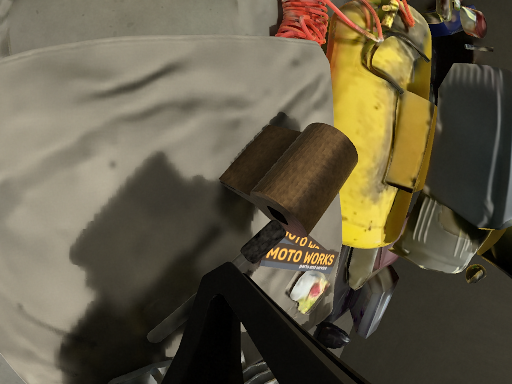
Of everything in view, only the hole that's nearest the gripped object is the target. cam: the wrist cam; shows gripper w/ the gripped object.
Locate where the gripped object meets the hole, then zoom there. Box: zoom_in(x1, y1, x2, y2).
zoom_in(210, 180, 350, 320)
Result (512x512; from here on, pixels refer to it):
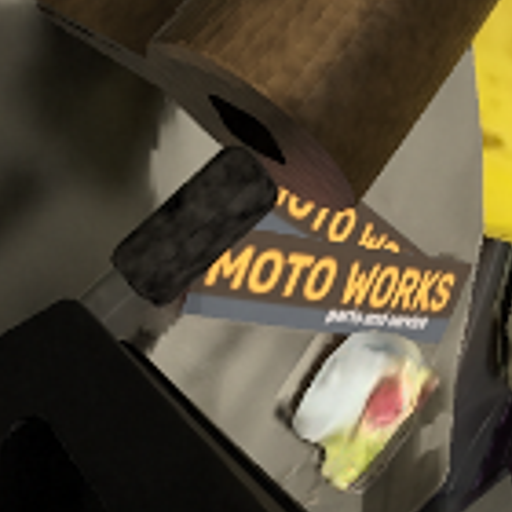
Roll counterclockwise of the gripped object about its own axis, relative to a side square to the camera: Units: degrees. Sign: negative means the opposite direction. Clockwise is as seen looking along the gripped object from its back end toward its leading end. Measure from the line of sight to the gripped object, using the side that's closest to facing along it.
26.0
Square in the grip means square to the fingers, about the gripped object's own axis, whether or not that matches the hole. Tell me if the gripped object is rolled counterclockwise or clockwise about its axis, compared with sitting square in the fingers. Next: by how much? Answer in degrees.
18.3 deg clockwise
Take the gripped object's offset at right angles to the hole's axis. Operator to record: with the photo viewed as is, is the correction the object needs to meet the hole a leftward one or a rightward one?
Leftward
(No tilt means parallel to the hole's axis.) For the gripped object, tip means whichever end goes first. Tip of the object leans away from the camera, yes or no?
No
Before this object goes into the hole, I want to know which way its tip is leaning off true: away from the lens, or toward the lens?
Toward the lens
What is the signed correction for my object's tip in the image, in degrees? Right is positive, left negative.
-8.3°
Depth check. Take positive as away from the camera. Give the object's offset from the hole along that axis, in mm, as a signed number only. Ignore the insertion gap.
-9.6
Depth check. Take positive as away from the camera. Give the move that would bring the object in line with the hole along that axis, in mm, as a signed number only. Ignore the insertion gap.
+9.6
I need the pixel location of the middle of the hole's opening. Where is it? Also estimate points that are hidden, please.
(247, 130)
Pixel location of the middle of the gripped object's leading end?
(261, 166)
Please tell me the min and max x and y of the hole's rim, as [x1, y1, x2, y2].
[209, 94, 286, 165]
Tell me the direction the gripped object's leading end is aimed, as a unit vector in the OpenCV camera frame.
[0.73, -0.67, 0.11]
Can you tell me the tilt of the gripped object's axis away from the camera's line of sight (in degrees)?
84.9
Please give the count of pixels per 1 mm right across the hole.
8.0
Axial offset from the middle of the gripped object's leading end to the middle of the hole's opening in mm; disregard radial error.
4.9 mm
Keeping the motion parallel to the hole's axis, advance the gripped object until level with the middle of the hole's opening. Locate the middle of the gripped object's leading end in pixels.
(286, 134)
